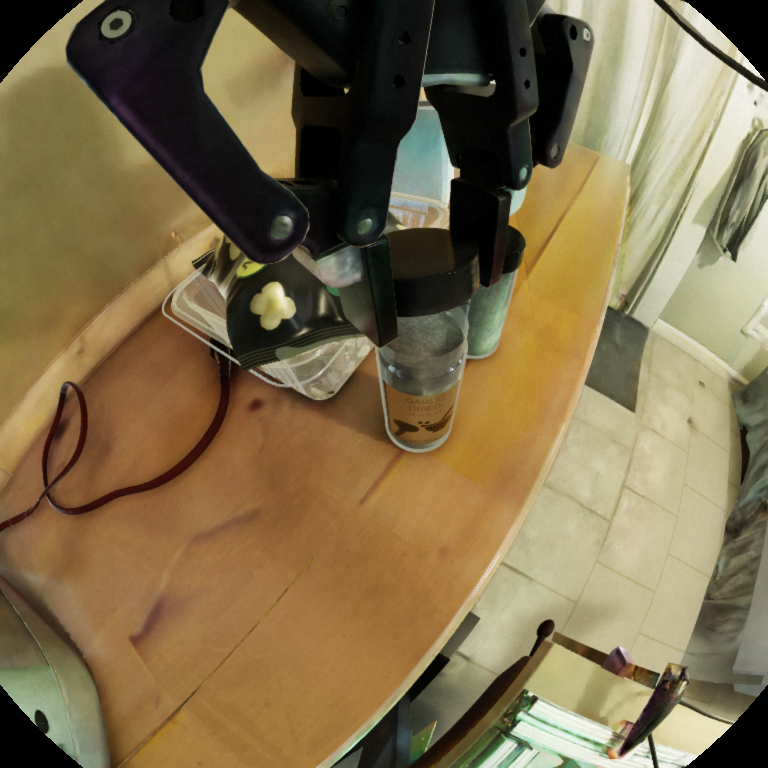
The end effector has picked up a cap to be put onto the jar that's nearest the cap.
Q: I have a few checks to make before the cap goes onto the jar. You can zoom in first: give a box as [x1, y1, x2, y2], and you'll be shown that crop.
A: [300, 220, 540, 460]
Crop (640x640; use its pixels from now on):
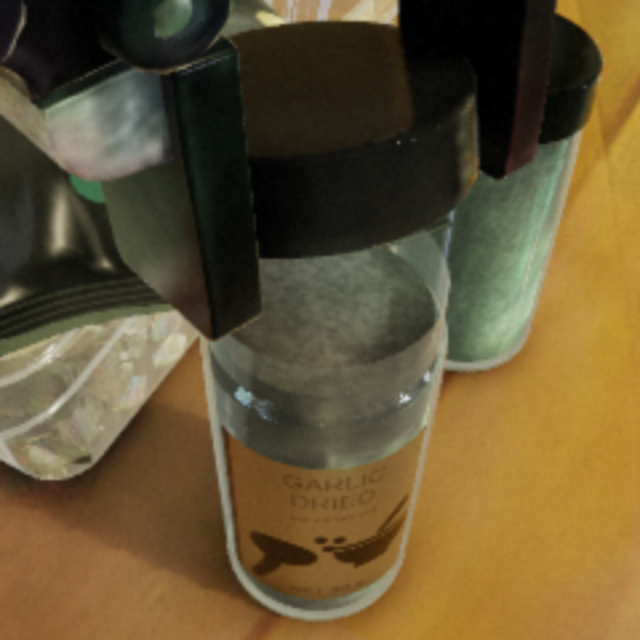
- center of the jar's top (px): [324, 308]
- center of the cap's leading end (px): [310, 165]
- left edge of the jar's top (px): [212, 306]
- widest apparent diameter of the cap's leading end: 333 px
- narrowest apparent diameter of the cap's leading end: 161 px
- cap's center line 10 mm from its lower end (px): [301, 98]
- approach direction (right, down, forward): [0.07, 0.57, 0.82]
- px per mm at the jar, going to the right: 6.1
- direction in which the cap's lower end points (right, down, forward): [0.16, 0.69, 0.71]
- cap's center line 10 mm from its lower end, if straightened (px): [310, 104]
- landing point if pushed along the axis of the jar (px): [309, 330]

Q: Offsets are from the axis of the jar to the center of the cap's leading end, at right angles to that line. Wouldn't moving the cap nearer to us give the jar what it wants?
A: No

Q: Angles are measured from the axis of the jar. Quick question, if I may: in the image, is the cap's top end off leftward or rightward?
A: It is off 6° leftward.

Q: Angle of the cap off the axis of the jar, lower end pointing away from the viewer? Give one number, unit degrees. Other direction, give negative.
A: -9

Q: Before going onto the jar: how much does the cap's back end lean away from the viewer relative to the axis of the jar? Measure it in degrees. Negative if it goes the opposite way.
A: 9
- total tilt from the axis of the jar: 11°
